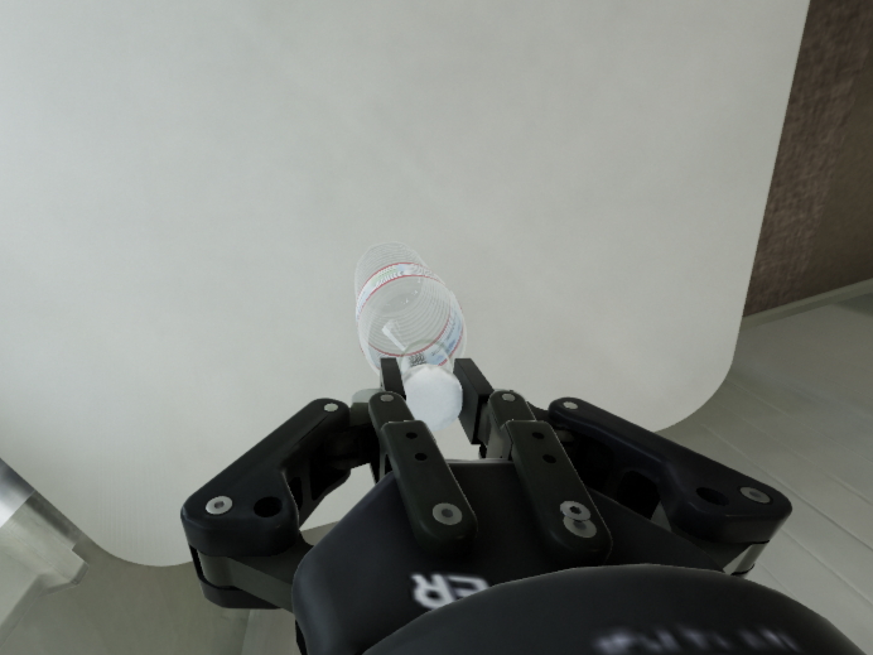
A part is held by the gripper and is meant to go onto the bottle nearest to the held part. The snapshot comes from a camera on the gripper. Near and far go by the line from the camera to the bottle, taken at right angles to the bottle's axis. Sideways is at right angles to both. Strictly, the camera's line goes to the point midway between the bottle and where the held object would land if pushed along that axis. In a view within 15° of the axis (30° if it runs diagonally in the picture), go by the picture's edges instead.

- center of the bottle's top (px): (429, 375)
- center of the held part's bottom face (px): (425, 396)
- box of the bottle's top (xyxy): [405, 353, 452, 395]
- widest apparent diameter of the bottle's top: 49 px
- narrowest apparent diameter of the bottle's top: 41 px
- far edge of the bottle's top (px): (436, 393)
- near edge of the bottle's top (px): (421, 355)
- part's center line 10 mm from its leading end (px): (430, 398)
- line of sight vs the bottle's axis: 30 deg
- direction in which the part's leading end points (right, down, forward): [-0.06, -0.08, 0.99]
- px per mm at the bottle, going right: 2.1
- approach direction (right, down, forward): [-0.07, -0.52, 0.85]
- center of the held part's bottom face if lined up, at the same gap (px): (436, 393)
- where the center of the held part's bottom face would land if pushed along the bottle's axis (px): (419, 378)
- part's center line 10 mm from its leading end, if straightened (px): (430, 409)
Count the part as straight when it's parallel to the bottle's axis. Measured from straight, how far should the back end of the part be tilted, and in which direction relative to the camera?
25°, away from the camera
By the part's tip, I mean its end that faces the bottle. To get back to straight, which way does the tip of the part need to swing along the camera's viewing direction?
Toward the camera
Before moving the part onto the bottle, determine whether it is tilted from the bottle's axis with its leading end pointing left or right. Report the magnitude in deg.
9 deg left
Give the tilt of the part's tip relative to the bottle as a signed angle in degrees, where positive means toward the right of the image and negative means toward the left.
-9°
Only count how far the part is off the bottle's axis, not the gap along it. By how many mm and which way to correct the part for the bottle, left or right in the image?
5.0 mm right
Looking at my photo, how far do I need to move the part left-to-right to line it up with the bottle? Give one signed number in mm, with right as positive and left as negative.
+5.0 mm
